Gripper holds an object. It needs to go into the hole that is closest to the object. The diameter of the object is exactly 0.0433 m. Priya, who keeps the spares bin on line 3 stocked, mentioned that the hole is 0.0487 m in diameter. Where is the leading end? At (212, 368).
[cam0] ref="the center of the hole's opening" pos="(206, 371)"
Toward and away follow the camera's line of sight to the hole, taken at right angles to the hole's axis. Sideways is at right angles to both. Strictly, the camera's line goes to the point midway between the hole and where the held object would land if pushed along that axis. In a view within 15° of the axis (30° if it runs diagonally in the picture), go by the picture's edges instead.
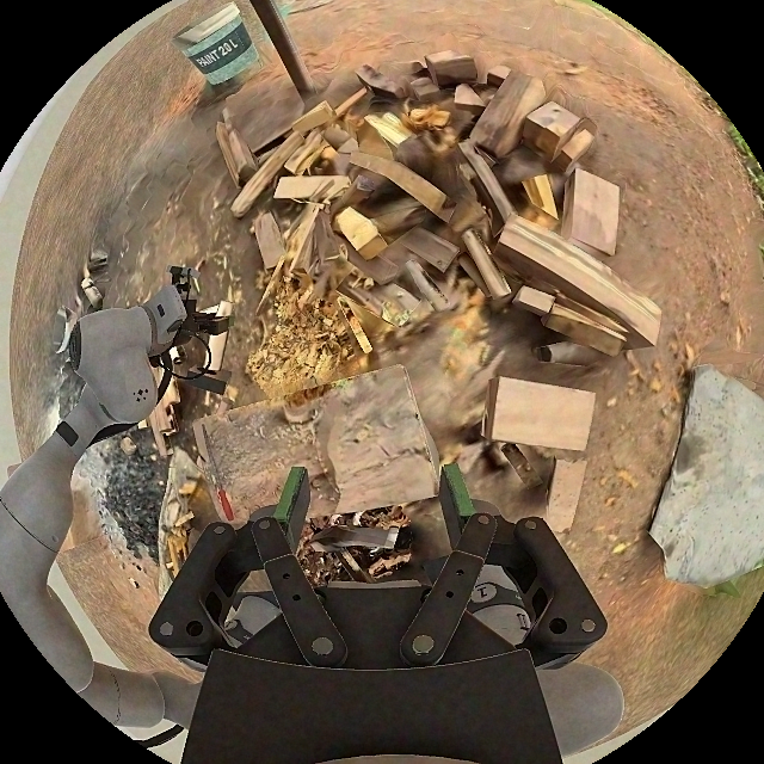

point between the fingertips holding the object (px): (225, 318)
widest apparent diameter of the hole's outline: 21 px
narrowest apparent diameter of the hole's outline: 5 px
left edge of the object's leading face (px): (202, 366)
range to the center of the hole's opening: 70.8 cm
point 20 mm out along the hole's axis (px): (209, 362)

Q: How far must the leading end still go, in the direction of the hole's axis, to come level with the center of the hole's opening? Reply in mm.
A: Can't tell exactly at this size: about 0 to 26 mm. A closer look would help.
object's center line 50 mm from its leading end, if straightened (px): (218, 347)
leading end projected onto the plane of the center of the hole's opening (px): (210, 373)
